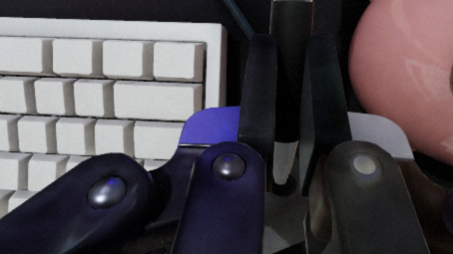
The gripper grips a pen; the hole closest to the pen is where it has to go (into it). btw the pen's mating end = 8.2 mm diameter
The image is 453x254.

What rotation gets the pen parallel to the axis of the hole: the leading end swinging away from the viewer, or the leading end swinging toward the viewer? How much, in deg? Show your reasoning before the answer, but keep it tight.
If it were straight, the pen would be seen about 38° from end-on
It's seen about 56° from end-on
Its tail end leans 56 - 38 = 18° away from the viewer, so its leading end points toward the viewer
Answer: 18° away
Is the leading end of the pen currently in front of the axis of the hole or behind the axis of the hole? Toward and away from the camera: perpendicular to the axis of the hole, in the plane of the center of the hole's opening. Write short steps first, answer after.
Leading end at (280, 181), hole at (281, 183)
Gap along the axis ≈ 5.5 mm
Pushed straight in, it lands at (279, 191)
Its miss has a component of 7.9 px toward the viewer
Scale that way ≈ 2.26 px/mm
Offset = 7.9 / 2.26 = 3.5 mm
Answer: In front
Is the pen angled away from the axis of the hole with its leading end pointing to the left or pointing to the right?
Right
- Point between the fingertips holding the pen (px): (287, 65)
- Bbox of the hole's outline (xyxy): [266, 171, 297, 196]
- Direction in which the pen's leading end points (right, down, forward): [-0.02, 0.90, 0.44]
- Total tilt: 18°
